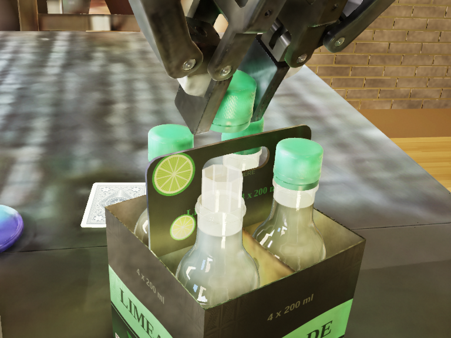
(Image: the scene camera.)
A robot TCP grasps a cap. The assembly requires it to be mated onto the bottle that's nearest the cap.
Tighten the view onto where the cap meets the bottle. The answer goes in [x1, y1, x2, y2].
[140, 60, 290, 210]
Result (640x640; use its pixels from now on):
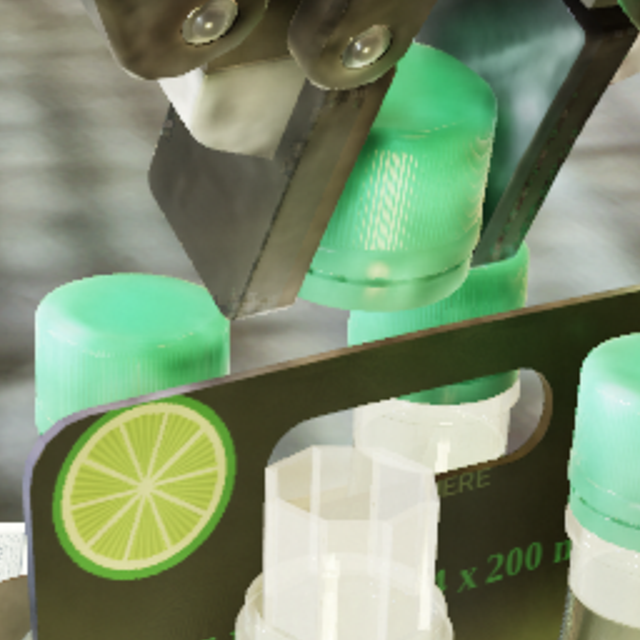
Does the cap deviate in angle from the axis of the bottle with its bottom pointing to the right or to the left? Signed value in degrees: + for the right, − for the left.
-5
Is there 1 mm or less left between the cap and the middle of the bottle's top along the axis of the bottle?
No
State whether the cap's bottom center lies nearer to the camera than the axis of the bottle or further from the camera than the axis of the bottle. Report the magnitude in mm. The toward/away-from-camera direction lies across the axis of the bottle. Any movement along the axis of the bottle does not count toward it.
Further, 2.0 mm
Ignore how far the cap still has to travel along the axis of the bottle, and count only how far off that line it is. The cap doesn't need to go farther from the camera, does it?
No, it doesn't.
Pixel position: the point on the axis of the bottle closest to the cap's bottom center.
(361, 259)
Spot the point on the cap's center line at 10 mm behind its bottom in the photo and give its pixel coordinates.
(366, 171)
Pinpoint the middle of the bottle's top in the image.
(351, 484)
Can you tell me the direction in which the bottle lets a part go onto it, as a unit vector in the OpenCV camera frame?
[-0.04, 0.89, 0.46]
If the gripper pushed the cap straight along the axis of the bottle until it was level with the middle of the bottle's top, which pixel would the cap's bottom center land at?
(345, 476)
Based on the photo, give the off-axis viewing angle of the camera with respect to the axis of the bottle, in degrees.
62 degrees
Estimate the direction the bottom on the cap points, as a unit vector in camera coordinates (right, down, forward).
[-0.13, 0.81, 0.57]
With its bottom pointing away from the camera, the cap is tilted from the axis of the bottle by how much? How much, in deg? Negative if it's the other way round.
8
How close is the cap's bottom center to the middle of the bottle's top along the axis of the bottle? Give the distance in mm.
27.9 mm
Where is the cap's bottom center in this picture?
(355, 252)
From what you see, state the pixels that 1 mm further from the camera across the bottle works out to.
4.1
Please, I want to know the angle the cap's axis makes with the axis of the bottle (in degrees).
9 degrees
